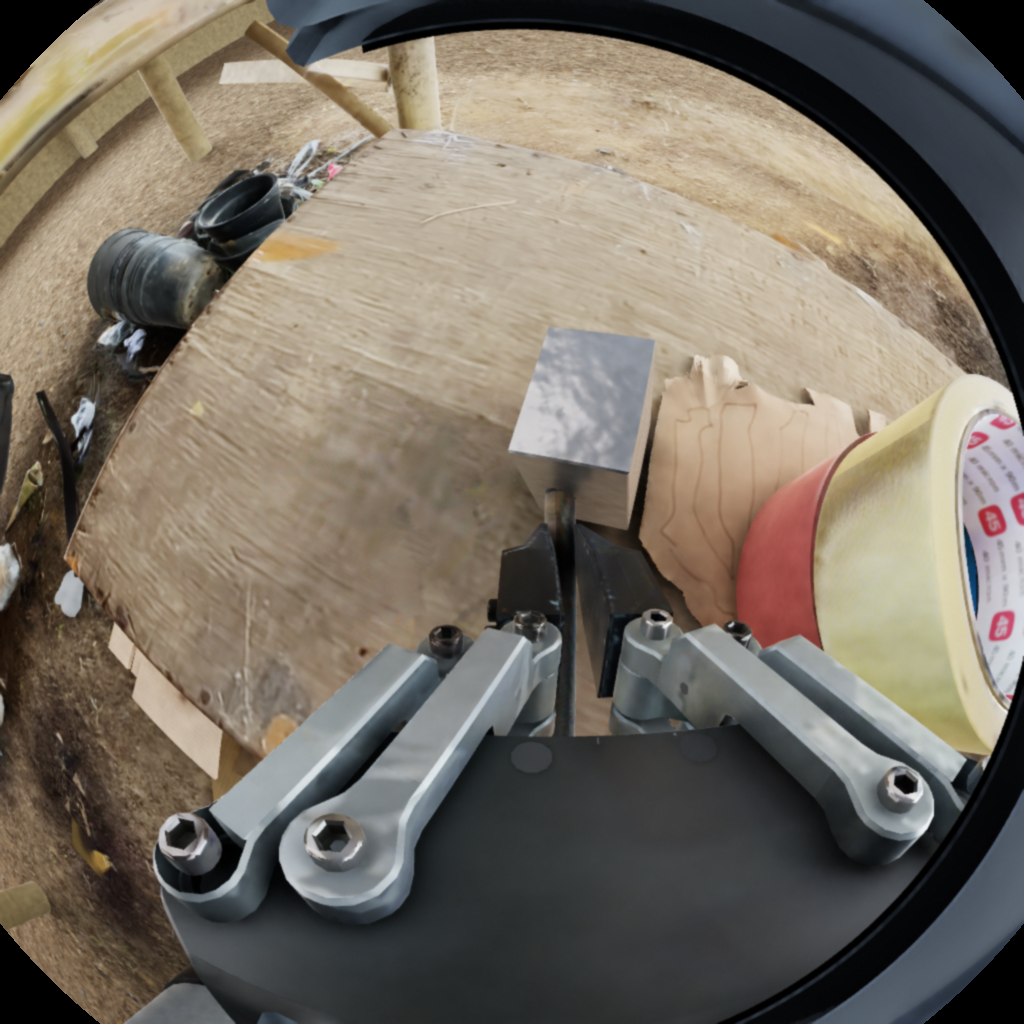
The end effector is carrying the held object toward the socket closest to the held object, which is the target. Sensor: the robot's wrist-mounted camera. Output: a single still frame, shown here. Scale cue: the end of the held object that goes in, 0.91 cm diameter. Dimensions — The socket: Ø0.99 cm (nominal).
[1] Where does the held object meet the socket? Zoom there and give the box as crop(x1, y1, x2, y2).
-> crop(500, 460, 640, 600)
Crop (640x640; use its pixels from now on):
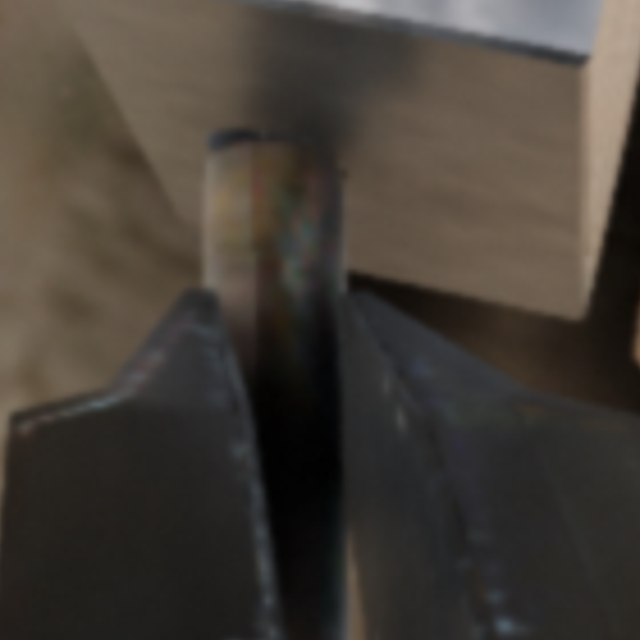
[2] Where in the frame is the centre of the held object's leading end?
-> [273, 146]
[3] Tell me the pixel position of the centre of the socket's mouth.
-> [275, 158]
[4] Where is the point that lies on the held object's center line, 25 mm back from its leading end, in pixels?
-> [275, 523]
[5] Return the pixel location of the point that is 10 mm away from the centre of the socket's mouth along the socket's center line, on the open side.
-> [237, 295]
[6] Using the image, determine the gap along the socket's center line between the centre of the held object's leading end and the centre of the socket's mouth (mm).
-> 0.8 mm
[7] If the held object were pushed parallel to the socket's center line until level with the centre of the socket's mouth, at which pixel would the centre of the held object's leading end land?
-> [276, 134]
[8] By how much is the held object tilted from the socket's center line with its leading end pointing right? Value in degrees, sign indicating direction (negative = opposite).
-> -15.5
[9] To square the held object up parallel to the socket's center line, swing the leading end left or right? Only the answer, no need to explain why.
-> right
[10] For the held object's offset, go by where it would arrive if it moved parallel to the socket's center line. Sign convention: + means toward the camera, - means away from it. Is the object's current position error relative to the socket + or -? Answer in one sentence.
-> The error is +.
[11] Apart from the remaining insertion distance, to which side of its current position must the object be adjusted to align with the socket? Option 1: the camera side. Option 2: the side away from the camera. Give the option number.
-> 2
